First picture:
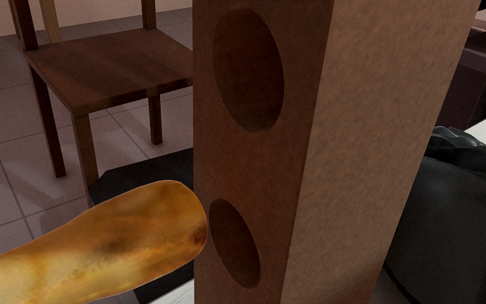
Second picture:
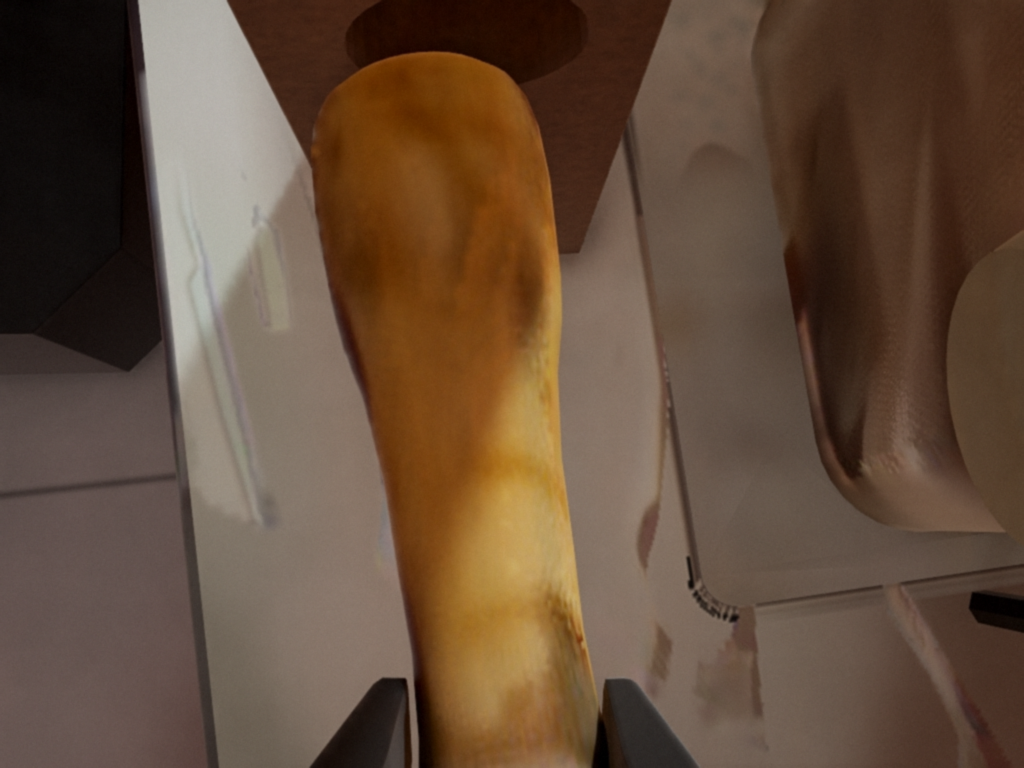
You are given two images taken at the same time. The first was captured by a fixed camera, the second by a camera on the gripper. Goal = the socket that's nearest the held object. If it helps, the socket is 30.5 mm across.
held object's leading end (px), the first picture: (196, 211)
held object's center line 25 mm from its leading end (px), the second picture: (447, 294)
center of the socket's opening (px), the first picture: (232, 243)
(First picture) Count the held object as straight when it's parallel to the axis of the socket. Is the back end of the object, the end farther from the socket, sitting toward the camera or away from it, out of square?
Toward the camera
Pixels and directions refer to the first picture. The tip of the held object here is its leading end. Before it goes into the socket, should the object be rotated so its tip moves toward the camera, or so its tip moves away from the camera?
It should be rotated so its tip moves toward the camera.
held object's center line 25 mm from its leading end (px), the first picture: (117, 245)
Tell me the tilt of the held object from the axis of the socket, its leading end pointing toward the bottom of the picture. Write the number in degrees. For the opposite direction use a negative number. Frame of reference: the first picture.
-2
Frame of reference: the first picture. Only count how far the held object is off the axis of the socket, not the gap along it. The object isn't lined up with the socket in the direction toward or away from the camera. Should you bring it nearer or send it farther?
Farther
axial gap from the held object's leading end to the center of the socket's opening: 10 mm
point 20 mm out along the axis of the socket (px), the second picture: (478, 198)
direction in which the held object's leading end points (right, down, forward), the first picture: [0.79, -0.29, 0.55]
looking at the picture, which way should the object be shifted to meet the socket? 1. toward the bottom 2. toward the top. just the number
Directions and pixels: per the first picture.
1
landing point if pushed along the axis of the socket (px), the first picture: (224, 200)
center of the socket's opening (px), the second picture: (468, 42)
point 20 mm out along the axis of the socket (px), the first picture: (175, 269)
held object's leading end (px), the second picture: (416, 75)
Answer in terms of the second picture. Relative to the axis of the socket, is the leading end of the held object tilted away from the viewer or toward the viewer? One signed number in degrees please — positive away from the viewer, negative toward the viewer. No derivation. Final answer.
2
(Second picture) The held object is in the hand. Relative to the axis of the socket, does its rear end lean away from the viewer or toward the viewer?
toward
